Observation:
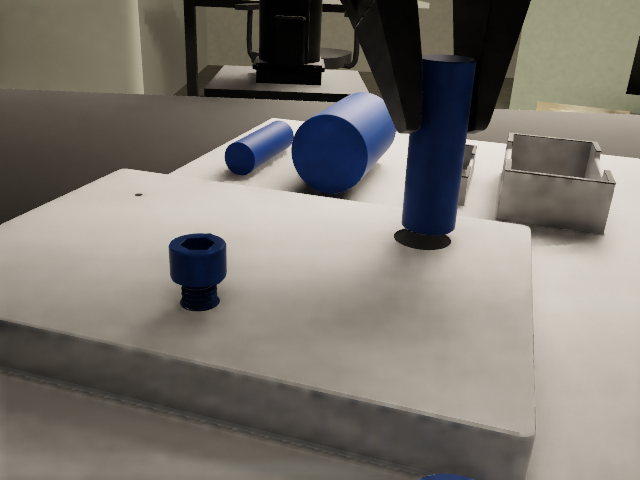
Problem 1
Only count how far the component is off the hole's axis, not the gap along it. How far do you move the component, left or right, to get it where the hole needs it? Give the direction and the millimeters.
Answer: 1 mm left
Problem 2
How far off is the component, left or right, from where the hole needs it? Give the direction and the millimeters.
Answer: 1 mm right
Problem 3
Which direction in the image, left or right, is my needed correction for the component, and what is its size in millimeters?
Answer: Left, 1 mm
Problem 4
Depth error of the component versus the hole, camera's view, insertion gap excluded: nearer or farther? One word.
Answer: farther
